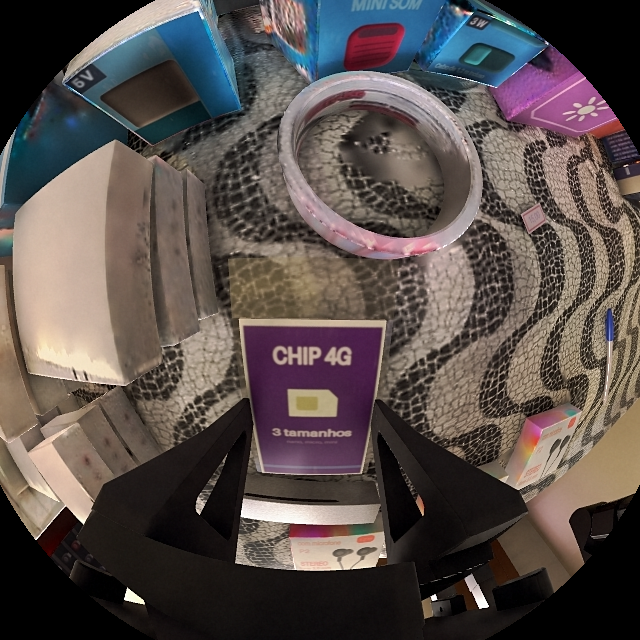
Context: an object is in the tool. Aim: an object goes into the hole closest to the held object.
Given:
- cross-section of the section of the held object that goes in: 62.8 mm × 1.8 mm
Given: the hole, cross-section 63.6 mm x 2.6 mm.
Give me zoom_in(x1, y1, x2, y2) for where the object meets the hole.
zoom_in(90, 170, 440, 520)
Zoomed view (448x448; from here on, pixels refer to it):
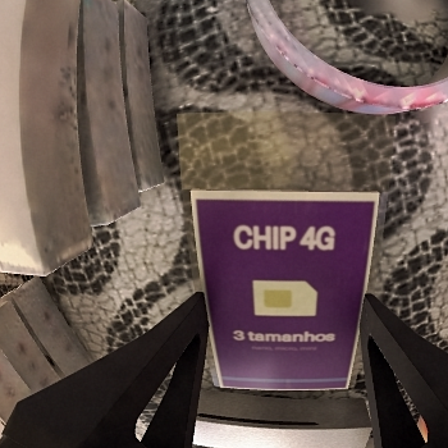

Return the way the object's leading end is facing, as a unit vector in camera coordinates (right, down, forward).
[-0.02, 0.95, 0.31]

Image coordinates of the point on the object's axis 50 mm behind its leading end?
[284, 304]

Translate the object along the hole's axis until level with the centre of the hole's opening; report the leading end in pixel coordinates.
[280, 427]

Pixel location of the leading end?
[284, 388]

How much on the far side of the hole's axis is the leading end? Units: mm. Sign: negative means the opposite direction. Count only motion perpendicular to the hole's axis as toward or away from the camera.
-3.4

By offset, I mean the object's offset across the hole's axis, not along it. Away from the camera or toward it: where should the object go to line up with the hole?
Away from it

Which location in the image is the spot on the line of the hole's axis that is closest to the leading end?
[257, 382]

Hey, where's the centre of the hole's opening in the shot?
[256, 421]

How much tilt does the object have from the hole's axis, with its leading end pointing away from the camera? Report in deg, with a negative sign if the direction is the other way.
8

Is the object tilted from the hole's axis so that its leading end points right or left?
right

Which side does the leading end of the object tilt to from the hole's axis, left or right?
right

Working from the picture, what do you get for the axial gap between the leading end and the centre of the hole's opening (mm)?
30.2 mm

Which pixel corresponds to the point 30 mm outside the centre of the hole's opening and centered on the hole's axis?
[257, 382]
